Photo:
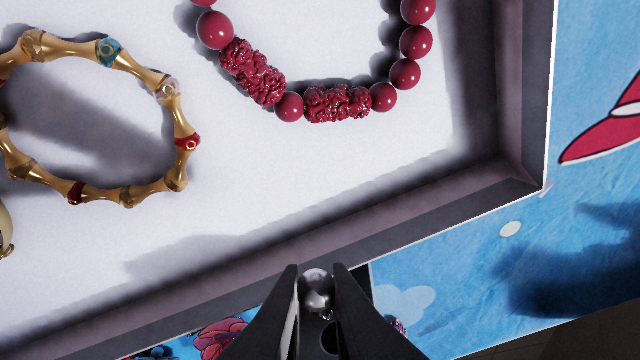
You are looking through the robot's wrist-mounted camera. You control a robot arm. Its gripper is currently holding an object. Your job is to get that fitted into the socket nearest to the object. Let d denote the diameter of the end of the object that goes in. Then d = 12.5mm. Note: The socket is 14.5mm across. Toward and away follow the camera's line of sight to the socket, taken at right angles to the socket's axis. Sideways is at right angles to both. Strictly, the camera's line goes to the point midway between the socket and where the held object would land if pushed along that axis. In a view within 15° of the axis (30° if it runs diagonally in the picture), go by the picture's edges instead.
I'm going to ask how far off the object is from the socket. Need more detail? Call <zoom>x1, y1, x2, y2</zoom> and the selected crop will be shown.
<zoom>260, 220, 400, 360</zoom>
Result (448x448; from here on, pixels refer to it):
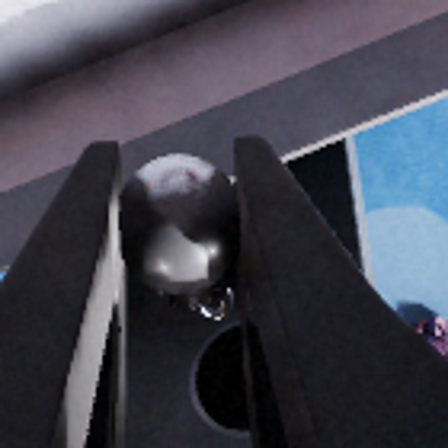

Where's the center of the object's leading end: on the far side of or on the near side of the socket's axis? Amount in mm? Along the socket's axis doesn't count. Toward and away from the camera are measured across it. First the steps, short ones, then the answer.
Leading end at [218, 318], socket at [248, 374]
Gap along the axis ≈ 28.8 mm
Pushed straight in, it lands at [273, 444]
Its miss has a component of 73.1 px to the near side
Scale that way ≈ 7.57 px/mm
Offset = 73.1 / 7.57 = 9.7 mm
Answer: 9.7 mm to the near side

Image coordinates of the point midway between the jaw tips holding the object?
[178, 183]

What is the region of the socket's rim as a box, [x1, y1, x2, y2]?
[195, 323, 301, 430]

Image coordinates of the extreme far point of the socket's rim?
[228, 329]

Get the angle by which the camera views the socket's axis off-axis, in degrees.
31

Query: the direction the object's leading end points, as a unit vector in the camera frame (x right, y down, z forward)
[0.26, 0.82, 0.51]
